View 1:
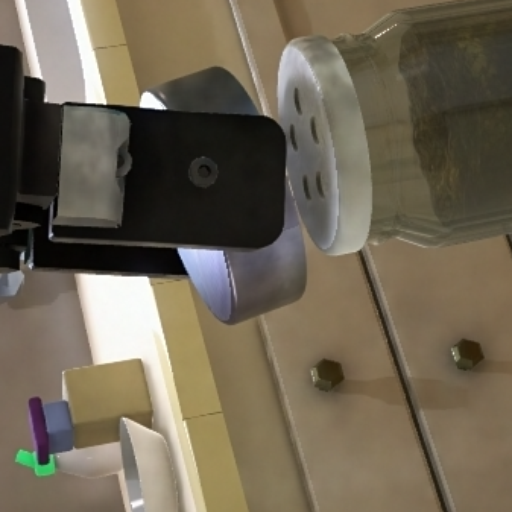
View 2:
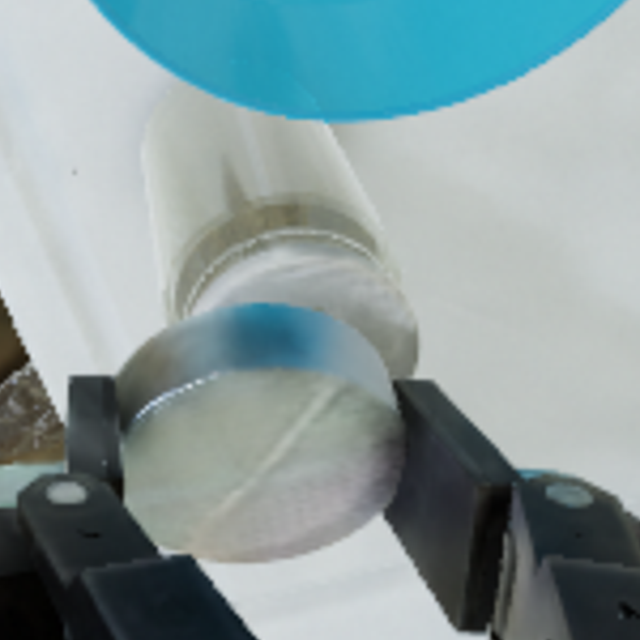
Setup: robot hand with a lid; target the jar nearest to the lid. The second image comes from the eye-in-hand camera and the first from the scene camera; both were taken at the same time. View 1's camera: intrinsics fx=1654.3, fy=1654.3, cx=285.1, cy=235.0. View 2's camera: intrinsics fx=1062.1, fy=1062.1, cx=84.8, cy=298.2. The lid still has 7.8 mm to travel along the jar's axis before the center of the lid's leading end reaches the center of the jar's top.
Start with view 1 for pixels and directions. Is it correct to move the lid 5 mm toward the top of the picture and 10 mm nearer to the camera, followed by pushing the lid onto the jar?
Not yet. Tilt the lid's tail end 9 deg toward the top of the picture, pivoting on its leading end. Then make that move, and push it straight on.
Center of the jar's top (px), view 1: [306, 148]
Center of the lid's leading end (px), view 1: [257, 183]
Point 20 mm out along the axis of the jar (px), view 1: [195, 168]
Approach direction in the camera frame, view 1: [0.96, -0.18, 0.22]
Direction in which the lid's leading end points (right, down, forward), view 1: [0.91, -0.33, 0.24]
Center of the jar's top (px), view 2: [302, 363]
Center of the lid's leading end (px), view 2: [245, 407]
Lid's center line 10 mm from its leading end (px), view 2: [254, 455]
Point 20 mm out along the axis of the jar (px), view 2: [327, 440]
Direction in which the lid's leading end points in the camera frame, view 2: [-0.01, -0.65, 0.76]
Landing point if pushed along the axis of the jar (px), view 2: [239, 379]
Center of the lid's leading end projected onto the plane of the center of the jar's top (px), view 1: [298, 176]
